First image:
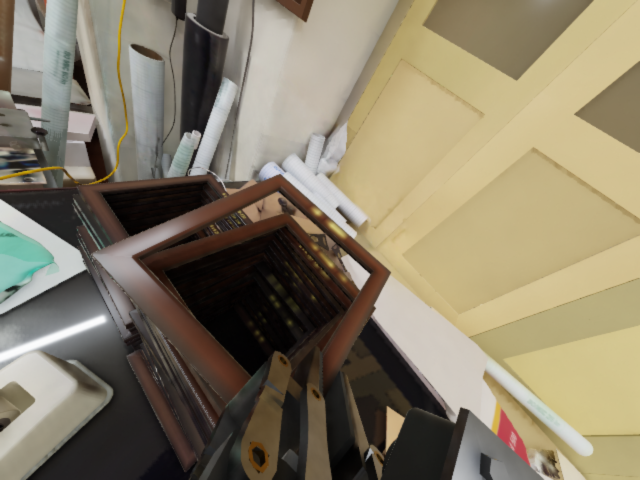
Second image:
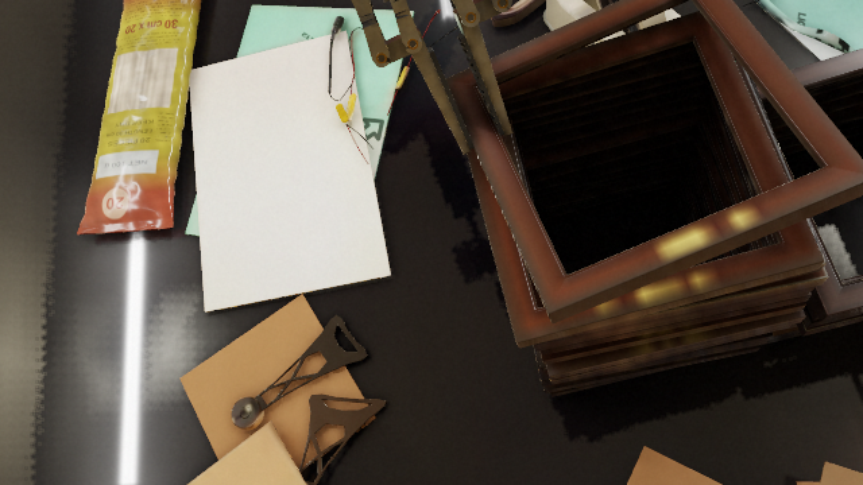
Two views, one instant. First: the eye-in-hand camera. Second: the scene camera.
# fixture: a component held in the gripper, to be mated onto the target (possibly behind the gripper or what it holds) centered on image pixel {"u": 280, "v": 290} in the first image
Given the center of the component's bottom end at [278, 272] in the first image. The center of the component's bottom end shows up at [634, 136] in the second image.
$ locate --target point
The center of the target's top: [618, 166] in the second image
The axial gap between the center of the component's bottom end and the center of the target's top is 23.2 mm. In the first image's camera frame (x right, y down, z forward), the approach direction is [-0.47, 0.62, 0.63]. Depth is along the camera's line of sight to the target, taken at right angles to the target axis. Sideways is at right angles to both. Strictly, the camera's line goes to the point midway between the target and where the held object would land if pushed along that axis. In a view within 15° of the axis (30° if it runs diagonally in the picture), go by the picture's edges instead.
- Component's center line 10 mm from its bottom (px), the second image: [633, 126]
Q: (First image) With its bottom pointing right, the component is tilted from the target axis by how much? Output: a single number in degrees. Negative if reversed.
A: 1
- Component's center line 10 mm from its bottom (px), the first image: [281, 267]
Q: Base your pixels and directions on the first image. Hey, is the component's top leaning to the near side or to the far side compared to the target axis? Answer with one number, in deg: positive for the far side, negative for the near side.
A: -9
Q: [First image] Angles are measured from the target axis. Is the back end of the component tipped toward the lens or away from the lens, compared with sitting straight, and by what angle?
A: Toward the lens, 9°
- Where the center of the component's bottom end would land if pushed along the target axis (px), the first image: [270, 284]
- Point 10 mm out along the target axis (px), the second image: [618, 158]
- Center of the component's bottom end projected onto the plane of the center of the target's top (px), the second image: [633, 154]
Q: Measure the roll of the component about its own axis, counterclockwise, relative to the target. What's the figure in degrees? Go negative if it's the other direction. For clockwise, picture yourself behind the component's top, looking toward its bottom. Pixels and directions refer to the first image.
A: 8
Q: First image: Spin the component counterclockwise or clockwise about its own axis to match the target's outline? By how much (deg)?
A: Clockwise, 8°
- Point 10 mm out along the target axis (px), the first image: [284, 285]
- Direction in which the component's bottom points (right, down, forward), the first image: [-0.39, 0.55, 0.74]
